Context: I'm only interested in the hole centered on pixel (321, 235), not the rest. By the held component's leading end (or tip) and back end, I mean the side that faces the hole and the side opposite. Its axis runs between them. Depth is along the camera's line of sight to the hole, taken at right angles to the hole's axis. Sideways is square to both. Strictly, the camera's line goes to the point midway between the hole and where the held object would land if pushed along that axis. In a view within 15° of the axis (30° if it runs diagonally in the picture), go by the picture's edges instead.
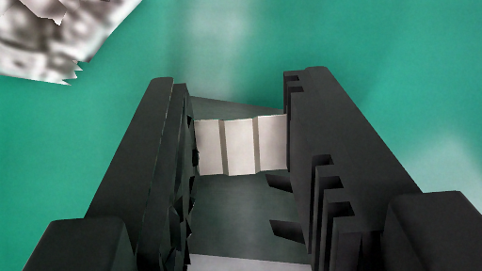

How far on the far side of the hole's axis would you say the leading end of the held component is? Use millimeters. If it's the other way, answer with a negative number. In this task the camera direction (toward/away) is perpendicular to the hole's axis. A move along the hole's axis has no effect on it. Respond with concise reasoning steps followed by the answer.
Leading end at (245, 170), hole at (321, 235)
Gap along the axis ≈ 7.1 mm
Pushed straight in, it lands at (238, 197)
Its miss has a component of 3.3 px away from the camera
Scale that way ≈ 4.05 px/mm
Offset = 3.3 / 4.05 = 0.8 mm
Final answer: 0.8
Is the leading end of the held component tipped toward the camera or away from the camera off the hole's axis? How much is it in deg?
Toward, 10°
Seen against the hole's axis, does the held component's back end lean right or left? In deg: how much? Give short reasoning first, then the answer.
Leading end at (245, 170)
10 mm back along its center line: (242, 117)
If it were straight, that would be at (258, 126)
The difference has a component of 19.6 px left
At about 6.03 px/mm, that's 19.6 / 6.03 = 3.3 mm
Its back end leans asin(3.3 / 10) = 19° that way, so its leading end points right
Final answer: Left, 19°
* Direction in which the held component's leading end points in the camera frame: [0.06, 0.91, 0.40]
